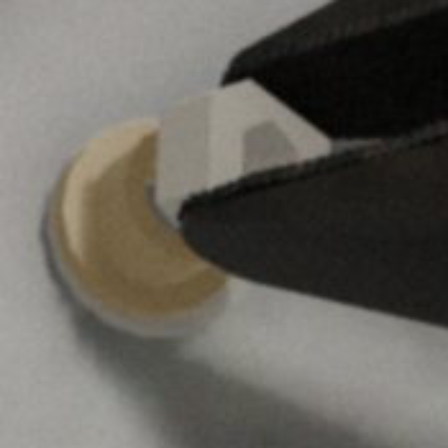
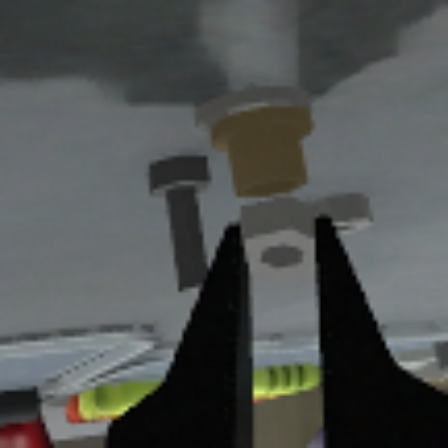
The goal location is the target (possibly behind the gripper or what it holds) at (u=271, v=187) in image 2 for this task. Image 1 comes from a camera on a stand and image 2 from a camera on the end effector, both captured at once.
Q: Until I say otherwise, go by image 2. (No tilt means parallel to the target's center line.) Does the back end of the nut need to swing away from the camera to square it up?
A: Yes

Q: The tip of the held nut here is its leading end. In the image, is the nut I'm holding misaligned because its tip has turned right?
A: Yes

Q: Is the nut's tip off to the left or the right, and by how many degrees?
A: The right, 7°

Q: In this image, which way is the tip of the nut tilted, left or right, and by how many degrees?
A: Right, 7 degrees
